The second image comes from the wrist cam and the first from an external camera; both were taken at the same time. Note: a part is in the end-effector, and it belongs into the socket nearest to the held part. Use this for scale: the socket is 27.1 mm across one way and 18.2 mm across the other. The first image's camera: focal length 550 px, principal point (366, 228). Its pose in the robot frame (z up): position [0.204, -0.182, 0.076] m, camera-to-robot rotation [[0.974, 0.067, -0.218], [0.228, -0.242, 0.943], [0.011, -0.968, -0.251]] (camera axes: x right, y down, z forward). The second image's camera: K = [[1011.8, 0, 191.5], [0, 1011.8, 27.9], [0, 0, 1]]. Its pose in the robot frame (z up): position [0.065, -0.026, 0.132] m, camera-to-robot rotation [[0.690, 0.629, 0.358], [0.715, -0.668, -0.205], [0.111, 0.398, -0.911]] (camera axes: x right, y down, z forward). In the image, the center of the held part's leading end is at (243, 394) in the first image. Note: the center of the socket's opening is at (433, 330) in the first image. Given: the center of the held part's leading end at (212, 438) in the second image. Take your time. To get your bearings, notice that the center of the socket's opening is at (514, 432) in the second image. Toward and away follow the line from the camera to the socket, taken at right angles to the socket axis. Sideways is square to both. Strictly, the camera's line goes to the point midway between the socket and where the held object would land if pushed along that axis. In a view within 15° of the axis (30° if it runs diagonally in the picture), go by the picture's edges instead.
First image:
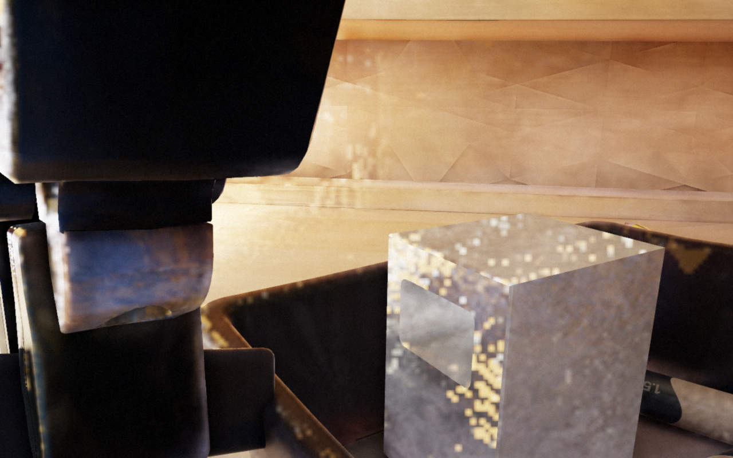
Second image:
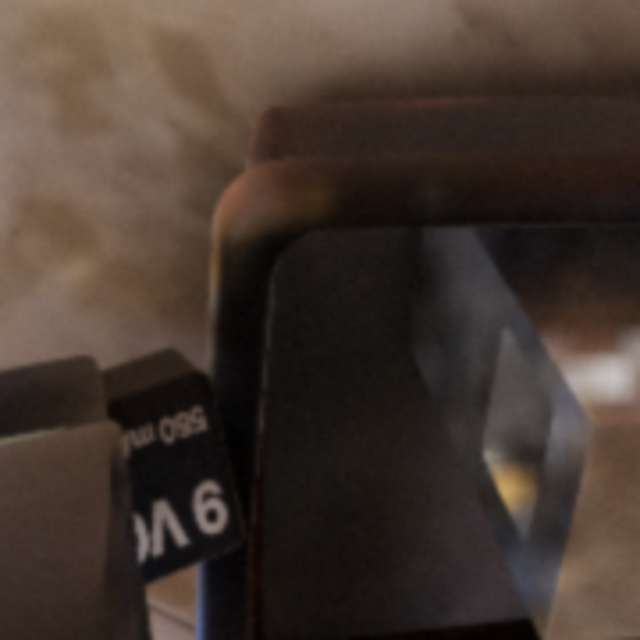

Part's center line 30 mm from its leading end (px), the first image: (72, 408)
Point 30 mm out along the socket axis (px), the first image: (318, 361)
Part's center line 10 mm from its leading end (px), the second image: (149, 462)
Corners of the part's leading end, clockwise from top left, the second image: (176, 341), (211, 371), (251, 546), (213, 498)
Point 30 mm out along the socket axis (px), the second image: (321, 446)
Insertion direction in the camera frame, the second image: [0.99, -0.03, 0.11]
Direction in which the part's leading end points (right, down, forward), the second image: [0.93, -0.22, 0.31]
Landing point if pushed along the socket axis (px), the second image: (507, 417)
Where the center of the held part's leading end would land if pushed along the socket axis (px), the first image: (432, 340)

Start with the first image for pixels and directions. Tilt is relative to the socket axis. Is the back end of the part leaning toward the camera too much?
Yes

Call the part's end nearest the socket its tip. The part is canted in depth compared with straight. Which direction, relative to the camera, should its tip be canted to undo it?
Toward the camera

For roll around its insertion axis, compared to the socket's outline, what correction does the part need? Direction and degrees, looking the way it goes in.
Clockwise 24°

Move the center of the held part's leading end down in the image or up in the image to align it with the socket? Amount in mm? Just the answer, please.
Up, 2.2 mm

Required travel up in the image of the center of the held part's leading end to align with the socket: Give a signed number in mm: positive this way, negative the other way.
2.2

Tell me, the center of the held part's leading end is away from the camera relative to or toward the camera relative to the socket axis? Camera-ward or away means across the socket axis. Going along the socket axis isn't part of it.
Away

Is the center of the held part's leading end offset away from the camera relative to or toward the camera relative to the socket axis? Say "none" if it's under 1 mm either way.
Away

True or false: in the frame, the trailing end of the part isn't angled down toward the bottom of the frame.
True

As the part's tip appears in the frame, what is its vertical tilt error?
Tip tilted down

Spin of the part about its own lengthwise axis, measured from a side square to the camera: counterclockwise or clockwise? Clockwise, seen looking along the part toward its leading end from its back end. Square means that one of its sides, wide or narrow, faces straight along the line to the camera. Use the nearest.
Clockwise
